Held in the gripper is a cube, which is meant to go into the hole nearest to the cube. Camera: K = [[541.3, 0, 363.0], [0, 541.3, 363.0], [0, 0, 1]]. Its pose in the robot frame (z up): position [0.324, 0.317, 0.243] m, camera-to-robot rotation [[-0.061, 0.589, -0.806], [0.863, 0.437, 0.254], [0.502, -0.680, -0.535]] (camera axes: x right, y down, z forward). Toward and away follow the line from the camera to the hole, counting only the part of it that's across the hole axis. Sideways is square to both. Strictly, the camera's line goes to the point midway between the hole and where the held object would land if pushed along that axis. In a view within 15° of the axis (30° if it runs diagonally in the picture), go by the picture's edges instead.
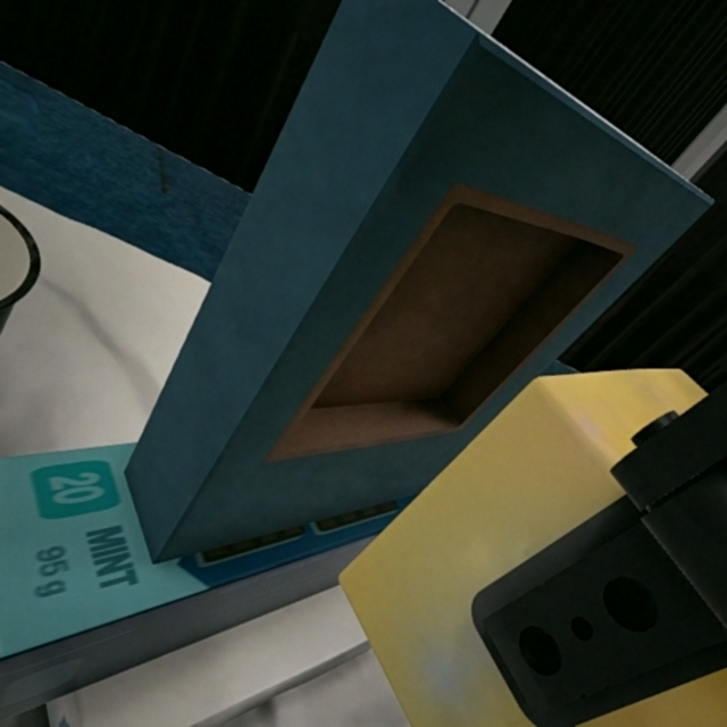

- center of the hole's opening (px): [459, 350]

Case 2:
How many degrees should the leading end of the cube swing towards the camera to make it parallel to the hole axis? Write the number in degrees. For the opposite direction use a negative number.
0

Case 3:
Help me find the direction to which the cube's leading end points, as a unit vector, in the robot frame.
[-0.80, -0.60, 0.00]
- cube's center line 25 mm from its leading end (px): [584, 561]
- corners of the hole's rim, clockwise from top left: [457, 197], [626, 254], [459, 426], [276, 454]

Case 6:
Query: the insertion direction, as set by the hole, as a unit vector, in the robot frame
[-0.80, -0.61, 0.00]
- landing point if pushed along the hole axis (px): [442, 369]
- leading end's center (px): [513, 466]

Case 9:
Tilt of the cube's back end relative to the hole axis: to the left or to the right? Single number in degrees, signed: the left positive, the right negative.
0

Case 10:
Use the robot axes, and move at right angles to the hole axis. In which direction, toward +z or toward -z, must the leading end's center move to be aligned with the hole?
+z

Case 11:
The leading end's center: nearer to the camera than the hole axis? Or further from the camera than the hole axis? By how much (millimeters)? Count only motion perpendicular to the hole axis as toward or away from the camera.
4 mm further

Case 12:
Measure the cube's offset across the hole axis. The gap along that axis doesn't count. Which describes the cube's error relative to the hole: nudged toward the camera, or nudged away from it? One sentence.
It's nudged away from the camera.
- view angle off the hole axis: 65 deg

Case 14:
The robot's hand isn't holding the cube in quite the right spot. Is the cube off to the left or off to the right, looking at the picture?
It's off to the left.

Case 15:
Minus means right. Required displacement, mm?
-7 mm

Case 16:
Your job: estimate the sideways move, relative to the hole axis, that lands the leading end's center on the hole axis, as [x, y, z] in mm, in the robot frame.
[0.1, -0.1, 7.6]
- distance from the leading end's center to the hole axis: 8 mm
